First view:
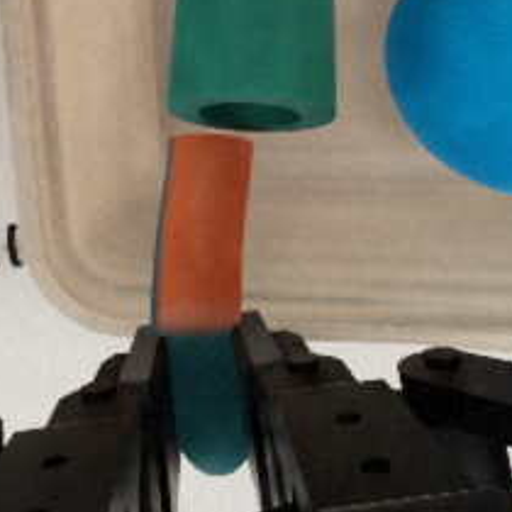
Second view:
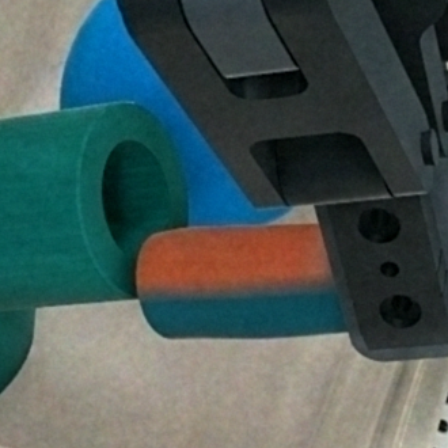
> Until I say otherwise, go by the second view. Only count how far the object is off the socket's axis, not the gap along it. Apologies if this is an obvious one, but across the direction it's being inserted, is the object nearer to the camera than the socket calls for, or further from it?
further
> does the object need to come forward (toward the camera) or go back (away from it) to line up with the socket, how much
forward, 1.2 mm
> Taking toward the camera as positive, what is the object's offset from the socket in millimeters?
-1.2 mm
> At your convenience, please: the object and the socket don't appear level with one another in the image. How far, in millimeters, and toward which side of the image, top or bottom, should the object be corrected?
Toward the top, 15.1 mm
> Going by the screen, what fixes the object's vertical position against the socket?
Bring it higher
